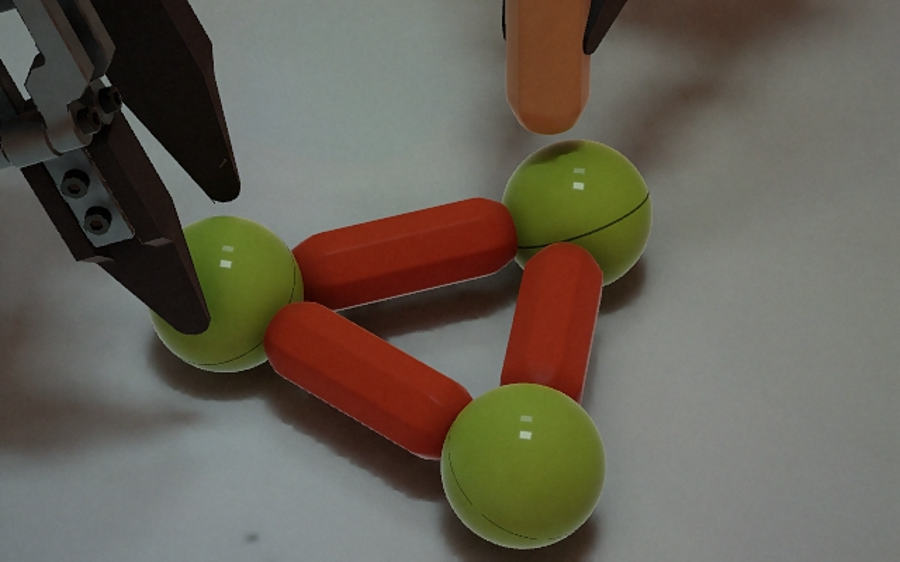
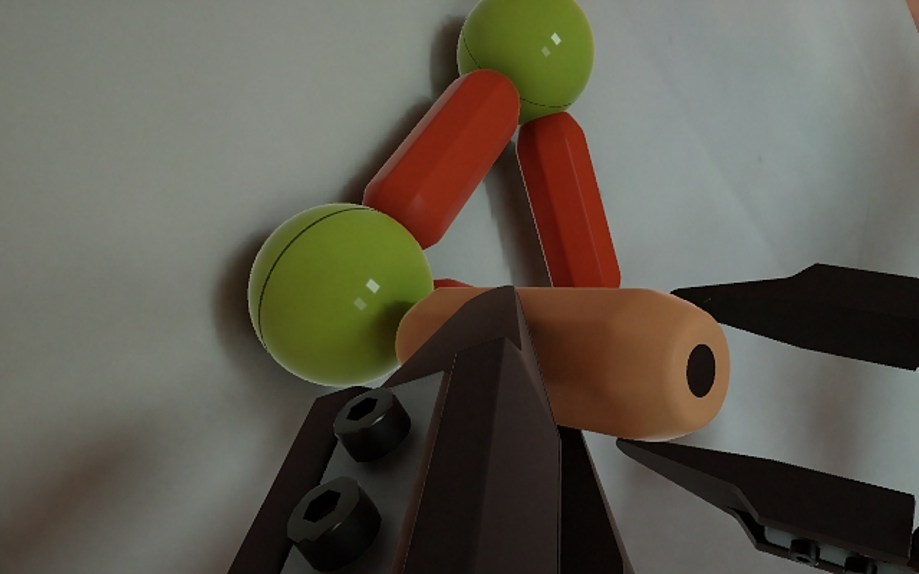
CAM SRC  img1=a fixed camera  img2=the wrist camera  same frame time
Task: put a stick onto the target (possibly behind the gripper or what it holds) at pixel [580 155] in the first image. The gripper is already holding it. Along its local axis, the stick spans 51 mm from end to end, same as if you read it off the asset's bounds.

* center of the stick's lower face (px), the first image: (548, 121)
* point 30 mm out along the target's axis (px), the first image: (588, 48)
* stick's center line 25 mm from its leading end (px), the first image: (548, 25)
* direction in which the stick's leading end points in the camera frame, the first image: [0.01, 0.82, 0.57]
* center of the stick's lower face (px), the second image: (425, 341)
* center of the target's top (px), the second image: (397, 284)
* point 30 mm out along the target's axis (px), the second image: (525, 260)
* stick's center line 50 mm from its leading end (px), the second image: (697, 370)
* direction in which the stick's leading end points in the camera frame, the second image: [-0.65, 0.00, 0.76]
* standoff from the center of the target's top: 4 mm
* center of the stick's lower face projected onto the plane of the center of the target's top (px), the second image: (410, 342)
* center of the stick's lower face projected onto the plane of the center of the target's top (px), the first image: (547, 135)
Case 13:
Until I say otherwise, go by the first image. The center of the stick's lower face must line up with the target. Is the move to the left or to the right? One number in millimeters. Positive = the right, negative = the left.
8
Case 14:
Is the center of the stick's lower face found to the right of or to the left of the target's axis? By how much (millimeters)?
left, 8 mm
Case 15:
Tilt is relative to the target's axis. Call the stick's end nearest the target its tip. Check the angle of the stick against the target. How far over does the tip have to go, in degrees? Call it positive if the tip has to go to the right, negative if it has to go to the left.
-3°
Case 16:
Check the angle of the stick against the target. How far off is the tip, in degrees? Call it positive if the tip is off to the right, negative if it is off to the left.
+3°
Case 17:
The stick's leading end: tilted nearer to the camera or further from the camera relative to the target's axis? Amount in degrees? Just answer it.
nearer, 6 degrees
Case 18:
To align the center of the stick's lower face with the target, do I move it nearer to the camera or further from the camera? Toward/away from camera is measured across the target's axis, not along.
nearer
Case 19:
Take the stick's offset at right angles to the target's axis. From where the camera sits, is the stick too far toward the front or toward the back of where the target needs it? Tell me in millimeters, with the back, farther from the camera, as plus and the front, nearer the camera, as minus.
+7 mm
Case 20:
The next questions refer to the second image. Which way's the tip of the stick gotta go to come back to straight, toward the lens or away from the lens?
Toward
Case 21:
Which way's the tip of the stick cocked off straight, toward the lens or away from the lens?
Away
